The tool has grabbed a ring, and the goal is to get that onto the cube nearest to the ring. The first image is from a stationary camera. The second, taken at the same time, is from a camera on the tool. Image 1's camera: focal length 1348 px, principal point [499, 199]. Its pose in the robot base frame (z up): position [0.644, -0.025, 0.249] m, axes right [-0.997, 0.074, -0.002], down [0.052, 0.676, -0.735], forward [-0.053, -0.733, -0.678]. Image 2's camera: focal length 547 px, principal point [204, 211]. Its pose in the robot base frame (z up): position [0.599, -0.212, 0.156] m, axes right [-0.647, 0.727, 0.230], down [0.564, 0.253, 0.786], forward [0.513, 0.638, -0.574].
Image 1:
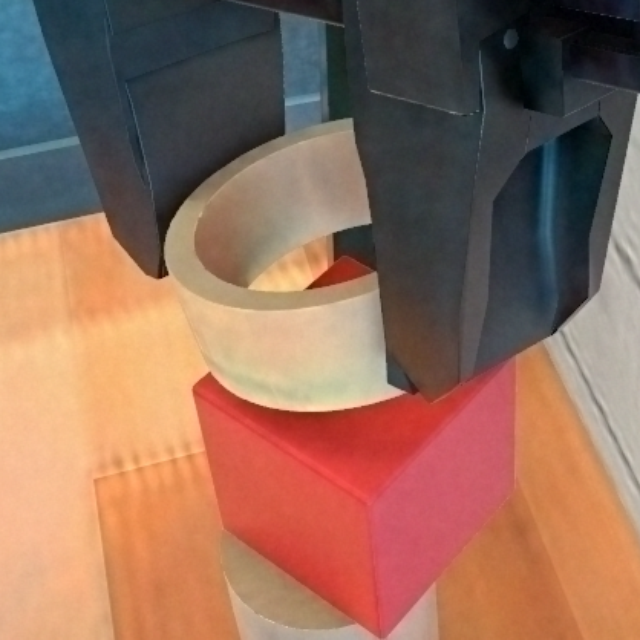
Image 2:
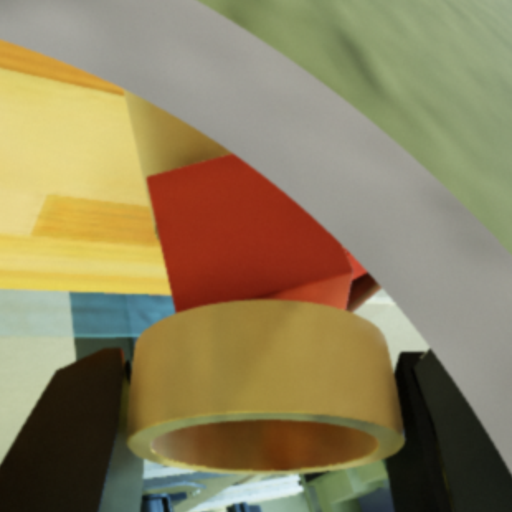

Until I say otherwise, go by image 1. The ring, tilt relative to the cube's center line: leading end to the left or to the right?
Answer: Right
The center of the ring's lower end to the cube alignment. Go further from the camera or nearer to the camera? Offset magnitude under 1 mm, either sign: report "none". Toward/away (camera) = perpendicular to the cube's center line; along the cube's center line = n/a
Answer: Nearer
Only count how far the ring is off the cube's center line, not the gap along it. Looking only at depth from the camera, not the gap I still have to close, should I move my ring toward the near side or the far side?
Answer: Toward the near side.
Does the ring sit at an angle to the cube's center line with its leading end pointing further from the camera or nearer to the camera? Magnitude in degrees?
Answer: Nearer, 11°
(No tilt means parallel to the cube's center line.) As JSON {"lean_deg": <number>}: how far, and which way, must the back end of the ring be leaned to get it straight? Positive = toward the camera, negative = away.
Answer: {"lean_deg": 11}
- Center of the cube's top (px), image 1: [355, 366]
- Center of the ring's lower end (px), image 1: [360, 299]
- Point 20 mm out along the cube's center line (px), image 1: [342, 253]
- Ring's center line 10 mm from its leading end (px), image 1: [340, 235]
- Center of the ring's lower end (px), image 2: [258, 353]
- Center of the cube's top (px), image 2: [269, 330]
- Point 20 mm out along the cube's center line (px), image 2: [307, 445]
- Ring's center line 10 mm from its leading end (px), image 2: [261, 416]
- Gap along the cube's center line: 5 mm
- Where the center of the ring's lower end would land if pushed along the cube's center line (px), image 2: [249, 324]
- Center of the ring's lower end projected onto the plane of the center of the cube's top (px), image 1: [363, 328]
